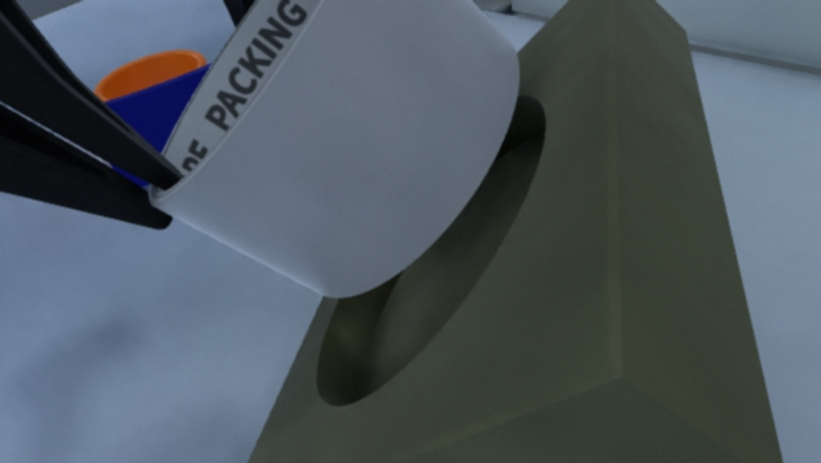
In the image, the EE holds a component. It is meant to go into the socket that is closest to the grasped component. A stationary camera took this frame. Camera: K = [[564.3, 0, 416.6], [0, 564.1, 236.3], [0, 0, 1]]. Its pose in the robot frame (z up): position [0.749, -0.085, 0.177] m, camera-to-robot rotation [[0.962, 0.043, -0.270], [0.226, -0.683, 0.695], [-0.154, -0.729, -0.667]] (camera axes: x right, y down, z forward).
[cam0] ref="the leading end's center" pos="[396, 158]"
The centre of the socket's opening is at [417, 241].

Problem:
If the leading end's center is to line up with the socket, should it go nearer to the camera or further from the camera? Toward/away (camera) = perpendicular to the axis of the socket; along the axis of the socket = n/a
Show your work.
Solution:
Leading end at [396, 158], socket at [417, 241]
Gap along the axis ≈ 11.5 mm
Pushed straight in, it lands at [430, 182]
Its miss has a component of 23.6 px further from the camera
Scale that way ≈ 1.03 px/mm
Offset = 23.6 / 1.03 = 22.9 mm
Final answer: nearer

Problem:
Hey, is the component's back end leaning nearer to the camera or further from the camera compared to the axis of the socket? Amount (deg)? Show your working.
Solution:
If it were straight, the component would be seen about 80° from end-on
It's seen about 65° from end-on
Its back end leans 80 - 65 = 15° nearer to the camera, so its leading end points further from the camera
Final answer: nearer, 15°

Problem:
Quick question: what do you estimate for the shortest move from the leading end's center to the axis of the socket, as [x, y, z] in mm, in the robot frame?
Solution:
[3.1, -26.5, 3.1]

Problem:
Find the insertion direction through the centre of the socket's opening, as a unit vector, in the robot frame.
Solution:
[0.71, 0.00, -0.71]

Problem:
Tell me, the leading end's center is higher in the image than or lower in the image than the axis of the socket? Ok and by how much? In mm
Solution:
higher, 14.0 mm

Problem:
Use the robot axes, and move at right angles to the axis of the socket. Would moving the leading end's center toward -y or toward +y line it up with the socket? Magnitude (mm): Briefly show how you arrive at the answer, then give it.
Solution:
Move toward the bottom of the picture ≈ 14.0 mm, along [-0.54, -0.65, -0.53]
Move further from the camera ≈ -22.9 mm, along [-0.46, 0.76, -0.46]
y: 14.0 × -0.65 + -22.9 × 0.76 = -26.5 mm
Final answer: -y, 26.5 mm

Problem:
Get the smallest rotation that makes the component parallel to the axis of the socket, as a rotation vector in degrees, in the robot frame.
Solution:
[-8, -10, -8]

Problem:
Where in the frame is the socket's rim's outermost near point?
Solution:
[469, 293]

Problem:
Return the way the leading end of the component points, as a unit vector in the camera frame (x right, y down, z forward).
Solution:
[0.71, 0.47, 0.52]

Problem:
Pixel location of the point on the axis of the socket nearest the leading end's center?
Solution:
[378, 214]

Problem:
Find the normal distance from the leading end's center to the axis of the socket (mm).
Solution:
26.9 mm
